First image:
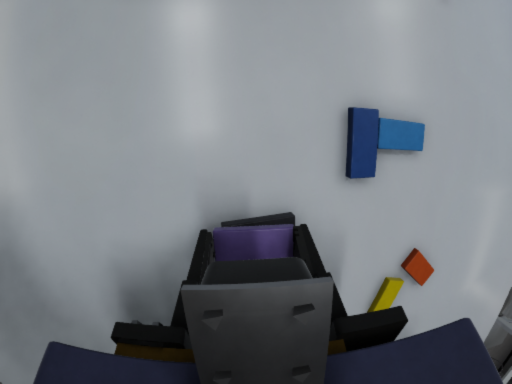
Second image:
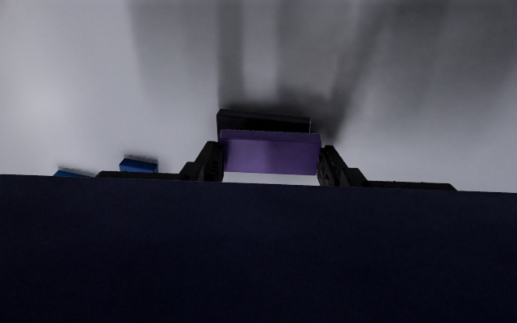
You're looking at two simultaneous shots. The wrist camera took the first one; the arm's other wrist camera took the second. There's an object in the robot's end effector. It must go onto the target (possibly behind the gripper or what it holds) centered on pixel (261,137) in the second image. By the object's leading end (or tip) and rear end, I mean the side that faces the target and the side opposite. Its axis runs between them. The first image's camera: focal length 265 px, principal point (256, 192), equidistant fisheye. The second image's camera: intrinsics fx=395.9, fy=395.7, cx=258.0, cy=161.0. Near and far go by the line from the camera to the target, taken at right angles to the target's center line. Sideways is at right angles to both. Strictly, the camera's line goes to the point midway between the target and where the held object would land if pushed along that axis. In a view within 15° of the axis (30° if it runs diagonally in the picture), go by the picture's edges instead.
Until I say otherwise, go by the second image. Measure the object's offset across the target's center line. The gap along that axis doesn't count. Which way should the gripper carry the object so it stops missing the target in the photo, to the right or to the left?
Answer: It should carry it to the left.

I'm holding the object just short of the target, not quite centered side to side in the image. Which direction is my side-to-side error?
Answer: Rightward.

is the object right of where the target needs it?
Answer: yes

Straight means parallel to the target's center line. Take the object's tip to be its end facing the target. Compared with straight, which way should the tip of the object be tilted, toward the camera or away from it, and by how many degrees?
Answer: Away from the camera, 4°

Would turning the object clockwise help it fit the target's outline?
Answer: No.

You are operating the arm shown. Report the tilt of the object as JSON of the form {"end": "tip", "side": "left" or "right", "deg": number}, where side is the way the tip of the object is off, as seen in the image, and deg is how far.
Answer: {"end": "tip", "side": "left", "deg": 11}

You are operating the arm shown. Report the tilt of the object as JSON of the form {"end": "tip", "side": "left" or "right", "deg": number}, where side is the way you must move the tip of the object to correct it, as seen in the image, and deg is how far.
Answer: {"end": "tip", "side": "right", "deg": 11}

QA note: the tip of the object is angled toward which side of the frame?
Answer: Left
